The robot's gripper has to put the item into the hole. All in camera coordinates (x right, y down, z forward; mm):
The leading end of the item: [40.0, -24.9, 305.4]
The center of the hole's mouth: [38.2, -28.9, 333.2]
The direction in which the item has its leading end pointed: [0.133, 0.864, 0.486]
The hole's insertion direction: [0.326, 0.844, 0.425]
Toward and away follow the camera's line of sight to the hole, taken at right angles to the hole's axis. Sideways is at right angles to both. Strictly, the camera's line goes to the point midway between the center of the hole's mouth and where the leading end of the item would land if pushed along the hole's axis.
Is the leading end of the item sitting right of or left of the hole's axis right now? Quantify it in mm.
Right, 4.5 mm
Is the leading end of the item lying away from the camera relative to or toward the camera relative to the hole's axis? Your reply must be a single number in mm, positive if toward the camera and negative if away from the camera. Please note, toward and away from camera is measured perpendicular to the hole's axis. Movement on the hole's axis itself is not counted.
26.7
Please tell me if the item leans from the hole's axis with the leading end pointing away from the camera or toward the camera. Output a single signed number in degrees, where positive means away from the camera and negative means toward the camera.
3
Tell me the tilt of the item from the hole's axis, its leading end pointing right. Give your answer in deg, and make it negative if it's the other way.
-11
